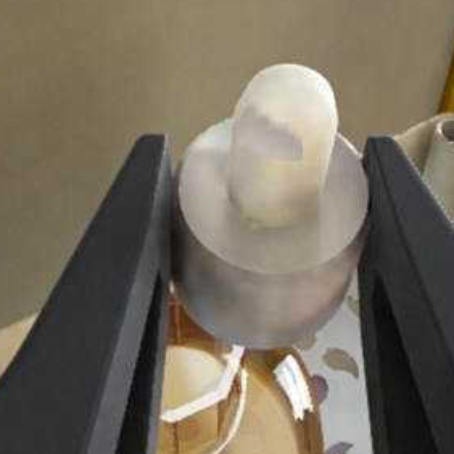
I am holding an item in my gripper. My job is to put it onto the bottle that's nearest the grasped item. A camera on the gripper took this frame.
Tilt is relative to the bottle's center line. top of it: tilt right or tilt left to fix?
right

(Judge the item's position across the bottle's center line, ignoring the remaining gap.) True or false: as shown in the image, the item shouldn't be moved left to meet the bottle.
False

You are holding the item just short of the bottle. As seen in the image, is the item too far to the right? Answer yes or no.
Yes

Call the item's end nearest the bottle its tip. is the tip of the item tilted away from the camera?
yes

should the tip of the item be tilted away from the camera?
no

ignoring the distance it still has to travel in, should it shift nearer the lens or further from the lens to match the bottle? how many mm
nearer the lens, 4 mm
